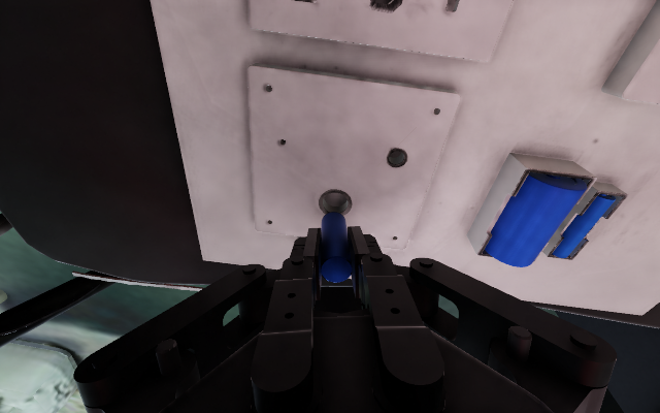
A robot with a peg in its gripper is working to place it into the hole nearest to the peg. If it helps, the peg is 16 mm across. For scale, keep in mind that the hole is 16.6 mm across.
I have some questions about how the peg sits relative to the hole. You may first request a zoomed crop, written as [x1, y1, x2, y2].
[250, 160, 410, 320]
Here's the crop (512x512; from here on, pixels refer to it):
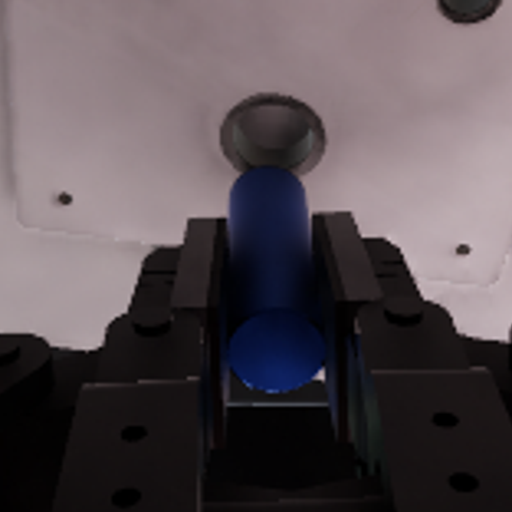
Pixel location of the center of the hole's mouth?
(272, 139)
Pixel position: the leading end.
(267, 199)
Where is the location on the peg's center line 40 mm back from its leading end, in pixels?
(274, 316)
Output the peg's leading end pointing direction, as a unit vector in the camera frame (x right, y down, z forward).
[-0.02, -0.42, 0.91]
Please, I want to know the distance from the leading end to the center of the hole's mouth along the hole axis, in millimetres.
11 mm
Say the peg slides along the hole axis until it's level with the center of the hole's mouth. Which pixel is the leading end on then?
(269, 168)
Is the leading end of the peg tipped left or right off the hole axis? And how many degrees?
Left, 4°
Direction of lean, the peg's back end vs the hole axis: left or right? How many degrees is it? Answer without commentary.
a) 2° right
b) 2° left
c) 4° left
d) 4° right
d
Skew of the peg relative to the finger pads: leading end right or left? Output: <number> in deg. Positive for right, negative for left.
0
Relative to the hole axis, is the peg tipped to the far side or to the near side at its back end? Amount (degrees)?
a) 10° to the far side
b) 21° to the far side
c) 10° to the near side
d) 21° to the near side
c
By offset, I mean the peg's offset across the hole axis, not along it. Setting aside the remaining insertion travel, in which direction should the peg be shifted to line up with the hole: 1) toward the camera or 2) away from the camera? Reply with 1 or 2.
1
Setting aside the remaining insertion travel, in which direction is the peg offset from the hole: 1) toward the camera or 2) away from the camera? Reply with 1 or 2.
2
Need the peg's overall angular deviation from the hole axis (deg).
11°
